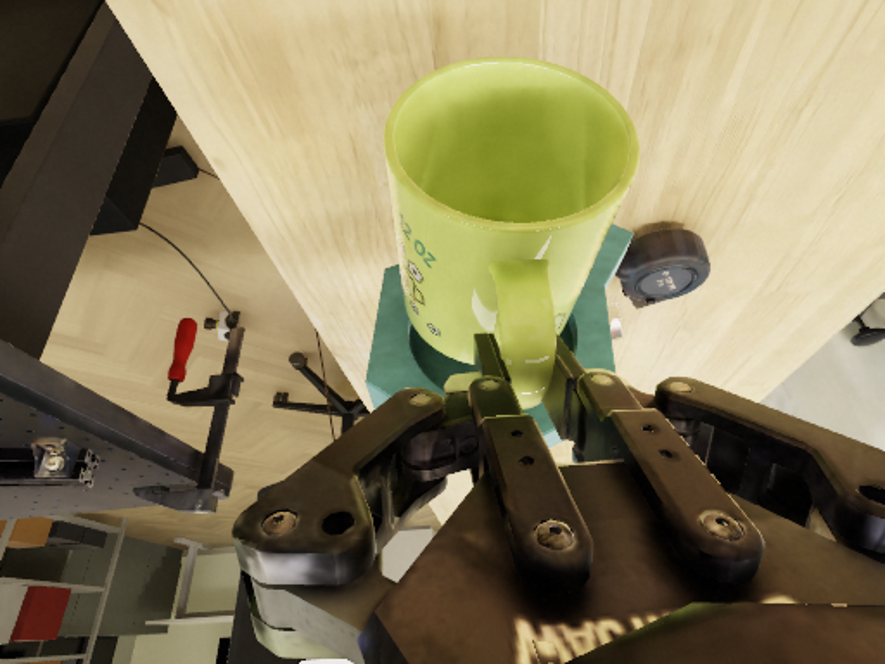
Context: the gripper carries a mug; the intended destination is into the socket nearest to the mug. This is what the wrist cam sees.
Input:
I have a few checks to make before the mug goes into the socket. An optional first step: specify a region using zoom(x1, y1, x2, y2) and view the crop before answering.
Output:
zoom(300, 100, 740, 540)
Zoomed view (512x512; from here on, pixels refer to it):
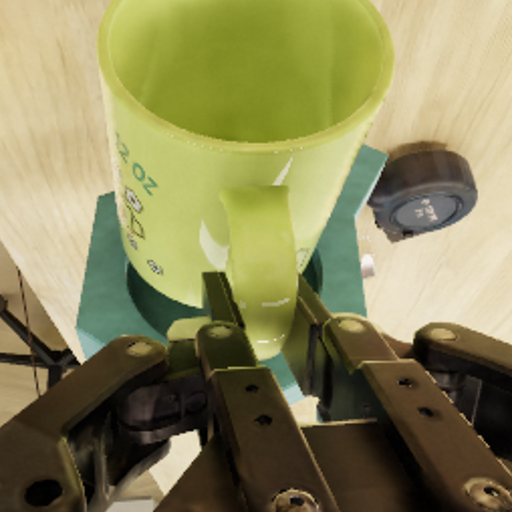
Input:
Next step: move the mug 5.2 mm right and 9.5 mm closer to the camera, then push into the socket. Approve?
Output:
Not yet. Swing the mug's tail end 2° farther from the camera, pivoting on its leading end. Then make that move, and push it straight in.
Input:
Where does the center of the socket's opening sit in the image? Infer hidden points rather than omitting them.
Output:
(223, 264)
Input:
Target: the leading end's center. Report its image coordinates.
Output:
(217, 223)
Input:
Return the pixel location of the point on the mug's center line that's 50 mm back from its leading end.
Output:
(229, 144)
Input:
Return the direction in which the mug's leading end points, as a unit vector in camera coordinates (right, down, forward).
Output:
[-0.01, 0.49, 0.87]
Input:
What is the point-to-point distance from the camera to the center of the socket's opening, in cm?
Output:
25.7 cm
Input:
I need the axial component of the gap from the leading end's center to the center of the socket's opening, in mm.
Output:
17.8 mm
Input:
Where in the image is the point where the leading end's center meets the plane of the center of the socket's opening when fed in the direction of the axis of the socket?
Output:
(214, 246)
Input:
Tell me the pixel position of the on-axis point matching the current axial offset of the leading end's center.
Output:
(226, 242)
